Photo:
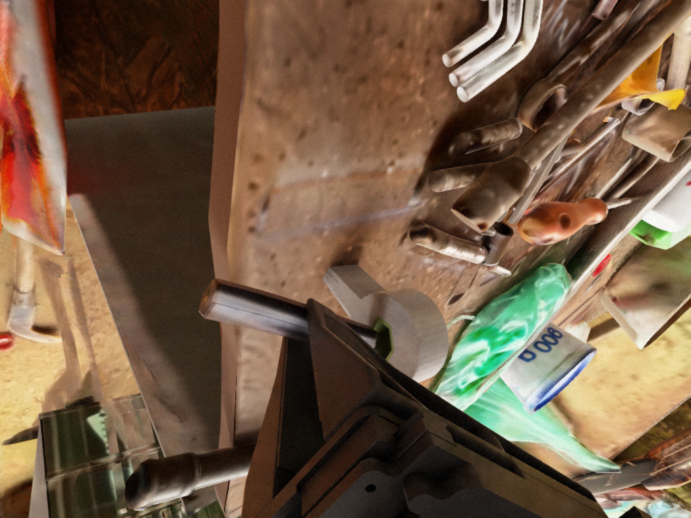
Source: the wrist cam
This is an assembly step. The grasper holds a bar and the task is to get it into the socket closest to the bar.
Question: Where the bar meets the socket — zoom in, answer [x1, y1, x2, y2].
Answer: [320, 290, 420, 390]
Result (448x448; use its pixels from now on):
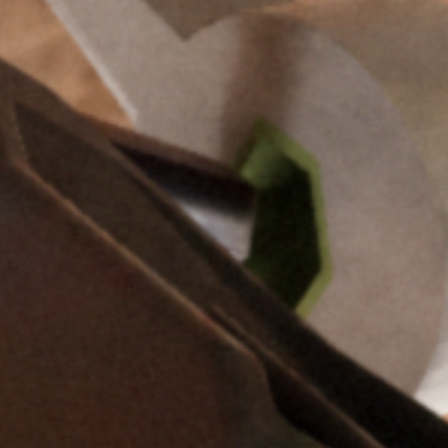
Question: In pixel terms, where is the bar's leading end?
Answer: [223, 232]
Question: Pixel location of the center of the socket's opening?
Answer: [273, 231]
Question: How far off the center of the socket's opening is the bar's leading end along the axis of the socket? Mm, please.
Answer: 2.5 mm
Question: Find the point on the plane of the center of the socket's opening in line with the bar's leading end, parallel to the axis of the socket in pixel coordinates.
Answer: [239, 228]
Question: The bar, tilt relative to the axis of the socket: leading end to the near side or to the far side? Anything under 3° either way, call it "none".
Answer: far side
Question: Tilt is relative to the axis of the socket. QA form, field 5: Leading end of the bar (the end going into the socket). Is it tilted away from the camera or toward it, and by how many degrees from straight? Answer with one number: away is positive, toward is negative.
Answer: 10°
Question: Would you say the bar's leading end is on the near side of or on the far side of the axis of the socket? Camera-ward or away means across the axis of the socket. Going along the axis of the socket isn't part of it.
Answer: far side
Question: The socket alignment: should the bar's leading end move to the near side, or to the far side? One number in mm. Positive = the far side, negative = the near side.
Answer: -4.9
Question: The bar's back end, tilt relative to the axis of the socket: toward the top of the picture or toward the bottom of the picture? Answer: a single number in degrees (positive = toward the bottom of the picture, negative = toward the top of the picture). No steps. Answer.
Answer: -19
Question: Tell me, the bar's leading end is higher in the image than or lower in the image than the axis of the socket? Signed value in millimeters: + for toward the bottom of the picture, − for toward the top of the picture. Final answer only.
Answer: -1.3
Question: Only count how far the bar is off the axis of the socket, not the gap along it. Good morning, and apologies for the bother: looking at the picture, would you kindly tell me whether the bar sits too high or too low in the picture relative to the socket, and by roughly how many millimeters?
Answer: Too high, by 1.3 mm
